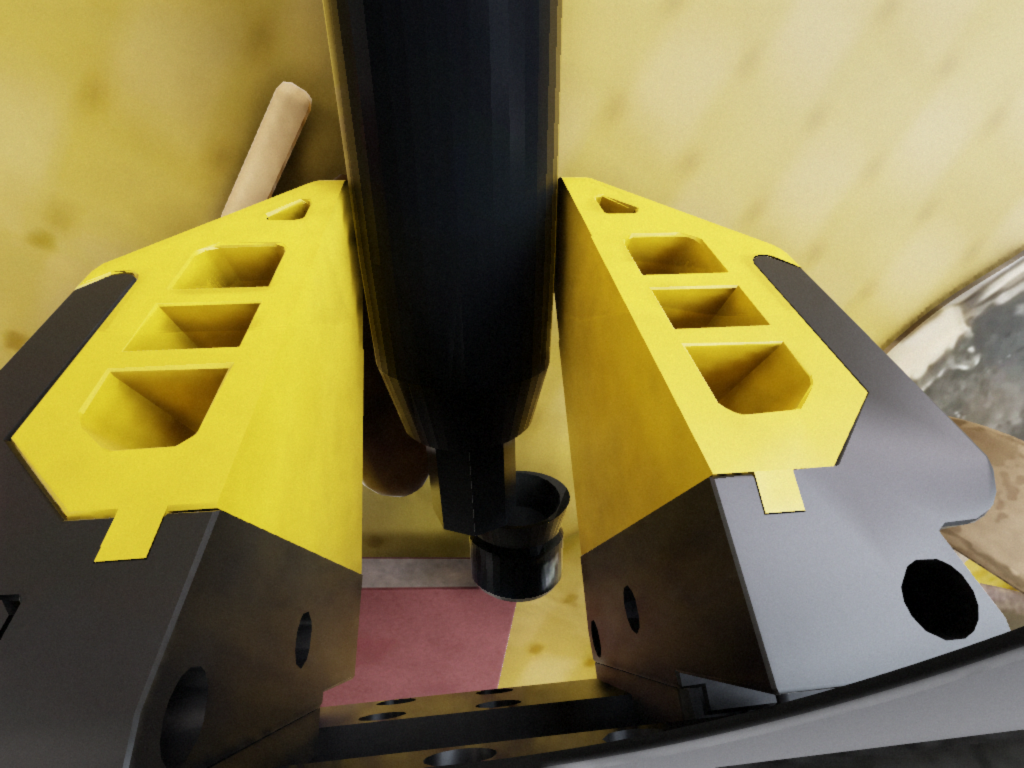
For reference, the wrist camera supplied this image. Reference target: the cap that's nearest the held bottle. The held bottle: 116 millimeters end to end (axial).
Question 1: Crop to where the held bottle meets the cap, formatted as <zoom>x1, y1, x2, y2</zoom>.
<zoom>220, 290, 670, 740</zoom>
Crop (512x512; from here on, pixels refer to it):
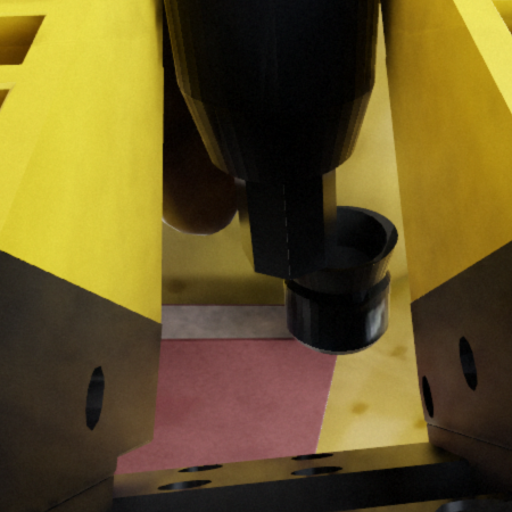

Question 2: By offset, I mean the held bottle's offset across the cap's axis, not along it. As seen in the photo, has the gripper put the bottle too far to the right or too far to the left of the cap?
It has put it too far to the left.

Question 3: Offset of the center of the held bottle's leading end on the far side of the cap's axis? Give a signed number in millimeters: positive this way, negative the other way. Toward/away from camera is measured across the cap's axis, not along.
-8.9

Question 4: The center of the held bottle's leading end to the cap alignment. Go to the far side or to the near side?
far side

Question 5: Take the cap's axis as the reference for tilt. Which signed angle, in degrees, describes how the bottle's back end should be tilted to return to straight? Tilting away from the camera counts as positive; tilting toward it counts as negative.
+2.9°

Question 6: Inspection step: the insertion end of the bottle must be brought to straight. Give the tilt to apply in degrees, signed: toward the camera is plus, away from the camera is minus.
2.9°
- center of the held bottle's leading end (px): [290, 247]
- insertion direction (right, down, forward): [0.00, 0.91, 0.41]
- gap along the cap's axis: 4.2 mm
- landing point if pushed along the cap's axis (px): [290, 264]
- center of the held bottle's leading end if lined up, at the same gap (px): [338, 220]
